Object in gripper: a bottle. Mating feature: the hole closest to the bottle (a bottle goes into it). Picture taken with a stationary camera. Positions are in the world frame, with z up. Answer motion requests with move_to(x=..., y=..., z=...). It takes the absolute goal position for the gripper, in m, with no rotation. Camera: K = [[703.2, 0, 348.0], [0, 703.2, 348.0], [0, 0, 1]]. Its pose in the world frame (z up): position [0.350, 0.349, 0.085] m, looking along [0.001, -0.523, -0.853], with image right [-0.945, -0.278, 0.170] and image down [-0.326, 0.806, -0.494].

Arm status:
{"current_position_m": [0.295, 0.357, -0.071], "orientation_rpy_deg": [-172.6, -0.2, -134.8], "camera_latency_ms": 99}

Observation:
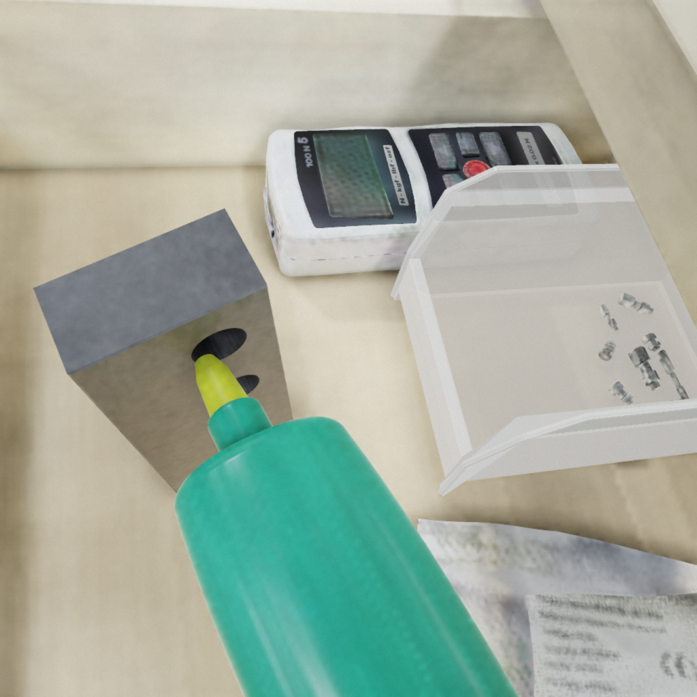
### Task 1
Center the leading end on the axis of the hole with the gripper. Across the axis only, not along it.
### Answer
move_to(x=0.291, y=0.353, z=-0.072)
